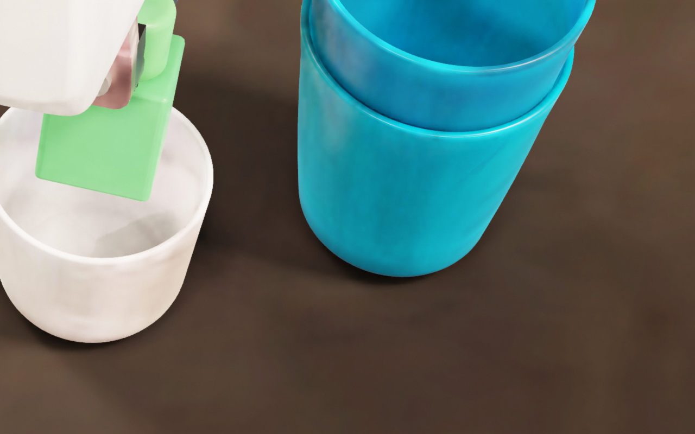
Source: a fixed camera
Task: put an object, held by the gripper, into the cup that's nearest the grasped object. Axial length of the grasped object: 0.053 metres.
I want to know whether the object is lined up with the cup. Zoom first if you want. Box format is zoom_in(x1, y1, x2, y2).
zoom_in(0, 20, 310, 330)
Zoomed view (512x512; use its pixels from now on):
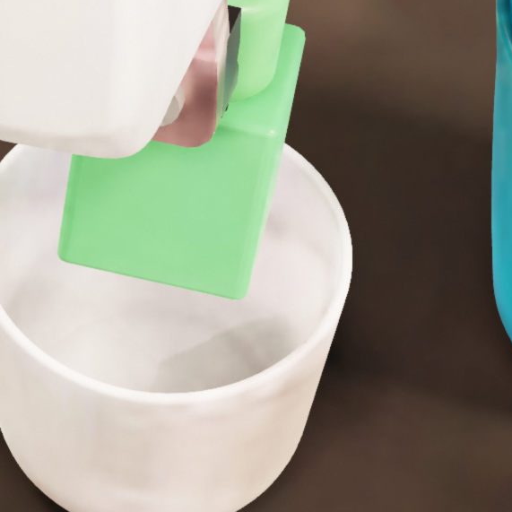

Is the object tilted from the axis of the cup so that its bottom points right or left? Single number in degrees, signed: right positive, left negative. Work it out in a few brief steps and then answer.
Bottom at [166, 227]
10 mm back along its center line: [175, 180]
If it were straight, that would be at [169, 190]
The difference has a component of 5.2 px right
At about 6.16 px/mm, that's 5.2 / 6.16 = 0.8 mm
Its top leans asin(0.8 / 10) = 5° that way, so its bottom points left
So: -5

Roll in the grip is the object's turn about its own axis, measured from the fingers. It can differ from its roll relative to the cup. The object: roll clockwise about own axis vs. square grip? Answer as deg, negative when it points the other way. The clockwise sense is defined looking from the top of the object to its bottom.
-6

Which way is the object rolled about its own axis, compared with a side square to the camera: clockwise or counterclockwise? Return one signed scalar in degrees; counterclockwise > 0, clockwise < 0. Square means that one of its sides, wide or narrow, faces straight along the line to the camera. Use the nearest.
-4

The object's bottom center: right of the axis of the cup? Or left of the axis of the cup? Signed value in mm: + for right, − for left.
0.3

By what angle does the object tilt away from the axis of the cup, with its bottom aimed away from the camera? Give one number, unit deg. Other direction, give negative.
-15

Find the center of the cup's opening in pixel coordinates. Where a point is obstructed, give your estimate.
[163, 245]

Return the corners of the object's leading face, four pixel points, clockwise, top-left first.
[91, 152], [274, 193], [244, 306], [53, 263]

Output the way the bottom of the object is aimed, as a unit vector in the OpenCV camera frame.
[-0.21, 0.76, 0.61]

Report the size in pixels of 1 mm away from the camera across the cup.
4.8

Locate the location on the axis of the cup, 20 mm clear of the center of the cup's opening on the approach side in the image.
[168, 171]

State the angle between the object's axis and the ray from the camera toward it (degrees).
52 deg

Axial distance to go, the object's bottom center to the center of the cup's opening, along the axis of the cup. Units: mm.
5.2 mm

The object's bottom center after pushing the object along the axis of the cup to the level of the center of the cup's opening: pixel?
[165, 246]

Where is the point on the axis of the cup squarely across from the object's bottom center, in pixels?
[164, 226]
